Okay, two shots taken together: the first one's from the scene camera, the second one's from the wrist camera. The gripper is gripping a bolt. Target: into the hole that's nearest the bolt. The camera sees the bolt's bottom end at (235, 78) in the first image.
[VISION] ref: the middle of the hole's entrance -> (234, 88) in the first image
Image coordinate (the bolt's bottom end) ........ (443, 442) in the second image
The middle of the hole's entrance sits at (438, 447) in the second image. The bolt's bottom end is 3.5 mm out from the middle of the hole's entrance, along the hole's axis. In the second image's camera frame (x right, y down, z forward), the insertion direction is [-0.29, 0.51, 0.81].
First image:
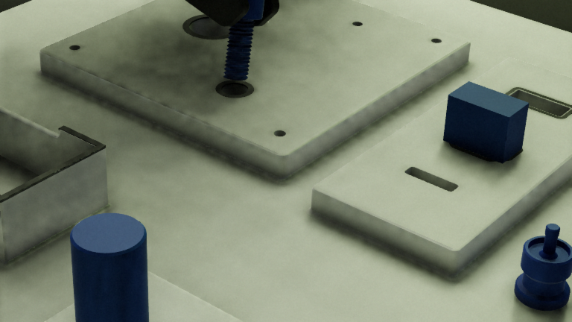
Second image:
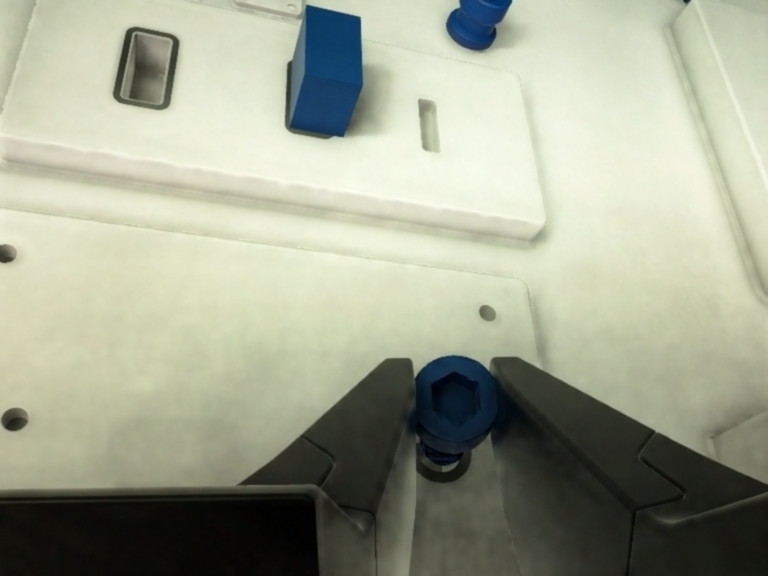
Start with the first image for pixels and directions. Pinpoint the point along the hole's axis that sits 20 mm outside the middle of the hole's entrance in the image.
(235, 33)
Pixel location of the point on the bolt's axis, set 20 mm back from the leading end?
(242, 17)
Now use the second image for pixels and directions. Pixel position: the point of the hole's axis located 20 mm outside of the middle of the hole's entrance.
(483, 405)
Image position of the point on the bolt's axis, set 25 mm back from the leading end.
(453, 403)
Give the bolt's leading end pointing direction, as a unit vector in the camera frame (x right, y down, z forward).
[0.01, 0.41, 0.91]
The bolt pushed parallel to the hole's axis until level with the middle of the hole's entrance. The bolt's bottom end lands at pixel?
(436, 448)
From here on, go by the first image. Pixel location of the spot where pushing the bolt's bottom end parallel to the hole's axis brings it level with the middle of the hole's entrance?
(235, 88)
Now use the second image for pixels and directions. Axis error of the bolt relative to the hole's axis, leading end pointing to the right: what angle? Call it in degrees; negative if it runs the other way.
17
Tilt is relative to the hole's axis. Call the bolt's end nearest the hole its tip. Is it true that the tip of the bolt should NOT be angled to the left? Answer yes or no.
no
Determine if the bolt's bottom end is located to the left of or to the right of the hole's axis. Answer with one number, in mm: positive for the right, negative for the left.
-0.5
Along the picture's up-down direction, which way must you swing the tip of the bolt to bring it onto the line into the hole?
Downward
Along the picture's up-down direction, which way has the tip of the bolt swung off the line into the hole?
Upward
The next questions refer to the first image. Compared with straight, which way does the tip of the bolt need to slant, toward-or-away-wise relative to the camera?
Away from the camera
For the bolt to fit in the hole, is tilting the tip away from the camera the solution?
Yes
